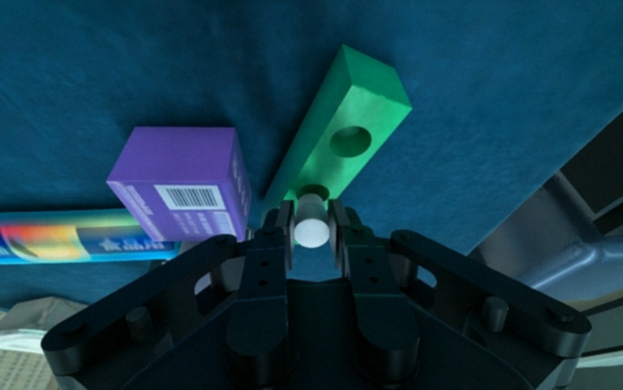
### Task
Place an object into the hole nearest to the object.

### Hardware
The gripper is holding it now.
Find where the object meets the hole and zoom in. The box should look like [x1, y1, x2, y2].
[230, 150, 360, 280]
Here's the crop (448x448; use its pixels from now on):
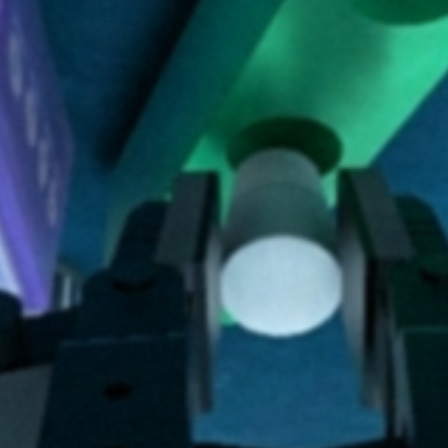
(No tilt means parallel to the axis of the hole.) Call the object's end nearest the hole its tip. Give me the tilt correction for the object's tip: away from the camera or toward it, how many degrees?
Toward the camera, 22.1°
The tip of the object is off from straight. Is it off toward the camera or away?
away
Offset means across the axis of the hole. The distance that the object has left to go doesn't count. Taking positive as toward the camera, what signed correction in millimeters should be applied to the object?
+3.4 mm
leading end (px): (276, 186)
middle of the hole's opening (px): (284, 153)
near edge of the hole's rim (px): (282, 116)
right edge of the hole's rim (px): (343, 150)
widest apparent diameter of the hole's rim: 118 px
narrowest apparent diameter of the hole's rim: 71 px
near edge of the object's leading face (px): (274, 147)
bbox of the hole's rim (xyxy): [225, 116, 343, 187]
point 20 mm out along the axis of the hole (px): (290, 245)
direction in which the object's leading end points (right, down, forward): [-0.02, -0.51, 0.86]
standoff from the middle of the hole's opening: 4.9 mm
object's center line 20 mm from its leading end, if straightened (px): (282, 280)
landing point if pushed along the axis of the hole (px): (275, 165)
